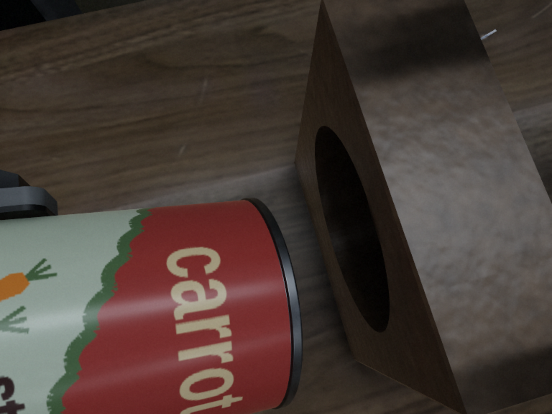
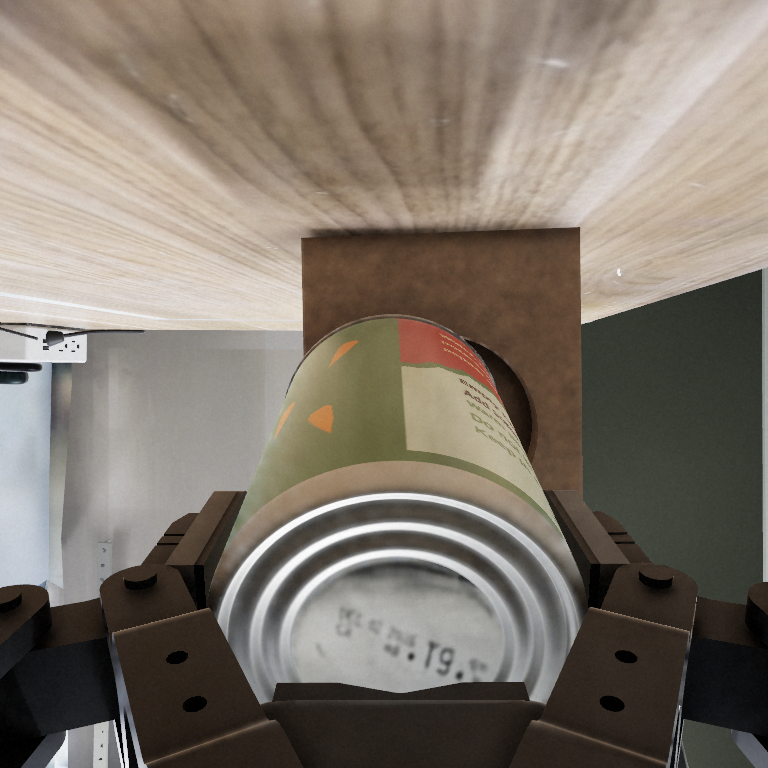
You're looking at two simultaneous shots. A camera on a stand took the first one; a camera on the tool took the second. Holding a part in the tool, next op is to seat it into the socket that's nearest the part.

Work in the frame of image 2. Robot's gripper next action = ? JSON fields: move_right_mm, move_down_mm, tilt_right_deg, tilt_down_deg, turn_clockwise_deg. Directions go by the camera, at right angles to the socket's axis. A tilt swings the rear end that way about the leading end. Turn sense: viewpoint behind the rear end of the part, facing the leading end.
{"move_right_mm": 14.1, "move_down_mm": 6.1, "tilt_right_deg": -6, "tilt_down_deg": -18, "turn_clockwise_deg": 0}
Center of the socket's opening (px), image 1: (346, 228)
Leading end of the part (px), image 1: (261, 298)
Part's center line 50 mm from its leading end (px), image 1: (96, 325)
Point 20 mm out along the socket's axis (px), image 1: (286, 244)
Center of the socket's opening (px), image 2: (440, 429)
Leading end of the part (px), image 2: (392, 419)
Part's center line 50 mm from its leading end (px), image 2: (394, 499)
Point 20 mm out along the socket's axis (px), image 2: (439, 435)
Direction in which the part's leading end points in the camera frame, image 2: [0.00, -0.33, 0.94]
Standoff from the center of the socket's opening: 3.24 cm
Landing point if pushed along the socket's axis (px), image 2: (400, 412)
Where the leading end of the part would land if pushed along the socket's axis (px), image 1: (355, 272)
